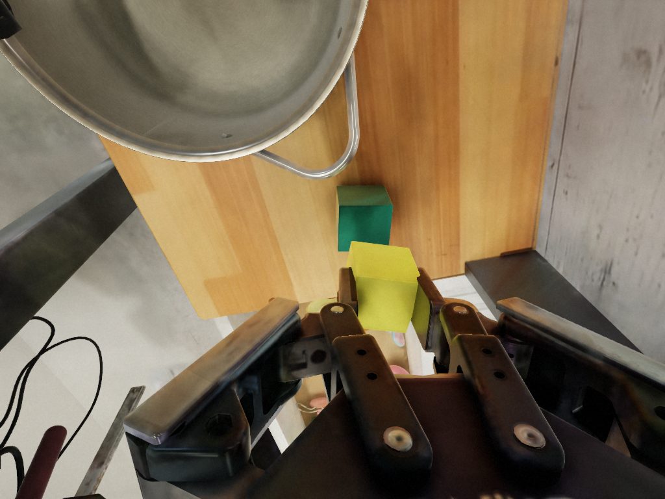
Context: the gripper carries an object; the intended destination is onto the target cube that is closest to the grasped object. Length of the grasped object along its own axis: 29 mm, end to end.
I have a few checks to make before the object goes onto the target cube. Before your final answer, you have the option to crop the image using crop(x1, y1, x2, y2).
crop(290, 170, 450, 330)
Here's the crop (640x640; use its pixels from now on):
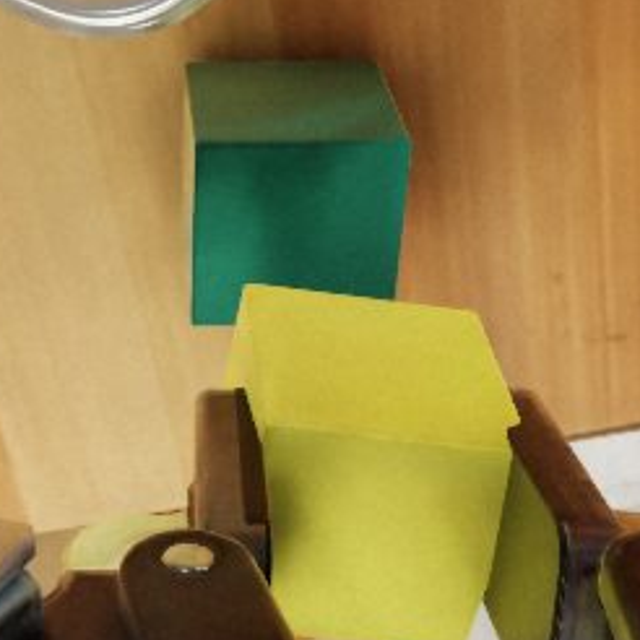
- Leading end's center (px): (335, 392)
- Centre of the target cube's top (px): (298, 238)
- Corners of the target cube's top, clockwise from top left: (193, 142), (414, 140), (394, 326), (190, 329)
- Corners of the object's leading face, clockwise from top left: (244, 280), (477, 309), (418, 493), (202, 469)
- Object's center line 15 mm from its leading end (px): (352, 465)
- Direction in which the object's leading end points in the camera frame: [-0.03, -0.53, 0.85]
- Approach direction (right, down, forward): [-0.04, -0.53, 0.85]
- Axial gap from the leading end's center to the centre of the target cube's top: 2.67 cm
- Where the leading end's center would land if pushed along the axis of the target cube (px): (309, 283)
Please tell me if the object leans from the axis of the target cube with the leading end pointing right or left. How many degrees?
0°
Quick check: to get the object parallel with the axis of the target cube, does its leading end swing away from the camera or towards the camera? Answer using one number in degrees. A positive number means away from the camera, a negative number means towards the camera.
-1
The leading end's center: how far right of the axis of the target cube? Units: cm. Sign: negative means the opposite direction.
0.01
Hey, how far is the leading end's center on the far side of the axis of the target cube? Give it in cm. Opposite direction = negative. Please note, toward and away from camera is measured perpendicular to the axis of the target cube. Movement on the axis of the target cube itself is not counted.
0.76
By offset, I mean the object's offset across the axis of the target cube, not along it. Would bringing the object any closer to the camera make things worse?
No
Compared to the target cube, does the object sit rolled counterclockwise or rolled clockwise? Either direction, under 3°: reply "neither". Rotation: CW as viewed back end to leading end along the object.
Clockwise
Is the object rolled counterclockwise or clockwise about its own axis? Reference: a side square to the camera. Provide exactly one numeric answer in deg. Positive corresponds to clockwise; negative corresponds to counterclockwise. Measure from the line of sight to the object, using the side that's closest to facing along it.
23
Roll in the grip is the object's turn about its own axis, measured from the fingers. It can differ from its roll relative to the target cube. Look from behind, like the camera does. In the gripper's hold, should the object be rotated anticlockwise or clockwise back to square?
It should be rotated anticlockwise by 8 degrees.
